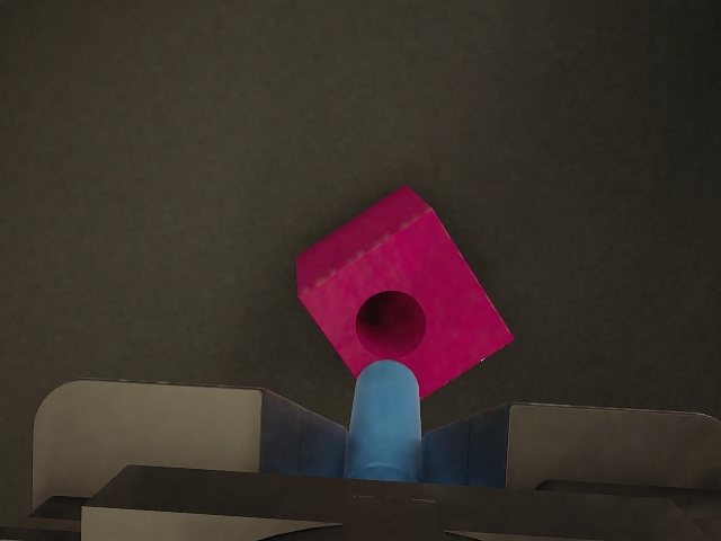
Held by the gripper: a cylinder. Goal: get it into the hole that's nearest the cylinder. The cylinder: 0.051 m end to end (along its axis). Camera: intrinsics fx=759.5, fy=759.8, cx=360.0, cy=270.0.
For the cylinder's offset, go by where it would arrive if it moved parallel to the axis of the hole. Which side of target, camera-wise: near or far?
Far.
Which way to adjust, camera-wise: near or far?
Near.
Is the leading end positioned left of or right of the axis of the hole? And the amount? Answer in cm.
left, 0.67 cm
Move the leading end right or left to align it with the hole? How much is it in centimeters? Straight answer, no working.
right, 0.67 cm
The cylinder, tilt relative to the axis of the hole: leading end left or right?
right
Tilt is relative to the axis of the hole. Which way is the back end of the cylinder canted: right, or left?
It's canted left.
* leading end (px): (387, 388)
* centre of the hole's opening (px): (391, 325)
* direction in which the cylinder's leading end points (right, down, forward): [0.05, -0.28, 0.96]
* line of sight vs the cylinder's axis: 24.8°
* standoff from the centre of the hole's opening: 2.89 cm
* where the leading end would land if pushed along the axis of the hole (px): (375, 349)
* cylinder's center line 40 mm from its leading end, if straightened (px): (411, 466)
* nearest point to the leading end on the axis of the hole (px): (405, 361)
